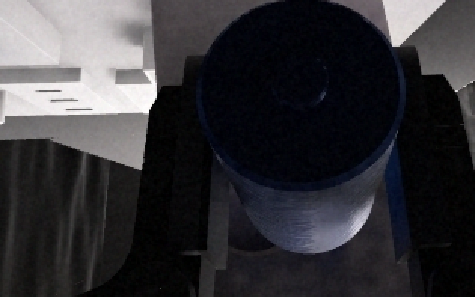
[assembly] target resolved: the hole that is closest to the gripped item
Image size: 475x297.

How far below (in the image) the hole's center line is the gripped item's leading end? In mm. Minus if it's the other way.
-1.5
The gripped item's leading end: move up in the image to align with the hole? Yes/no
No
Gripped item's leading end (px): (308, 182)
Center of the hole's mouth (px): (254, 190)
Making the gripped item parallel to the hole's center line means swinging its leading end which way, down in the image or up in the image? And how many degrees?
Up, 12°
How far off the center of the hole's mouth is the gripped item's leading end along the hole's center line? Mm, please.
Unclear when looking along the axis: probably 11 to 28 mm. A look from the side would settle it.
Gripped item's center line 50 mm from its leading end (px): (301, 106)
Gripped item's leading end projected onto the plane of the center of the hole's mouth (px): (299, 184)
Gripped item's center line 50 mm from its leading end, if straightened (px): (342, 170)
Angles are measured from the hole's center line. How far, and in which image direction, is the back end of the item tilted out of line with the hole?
7° to the left
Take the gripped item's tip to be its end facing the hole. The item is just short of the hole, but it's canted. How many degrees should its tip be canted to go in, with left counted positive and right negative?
+7°
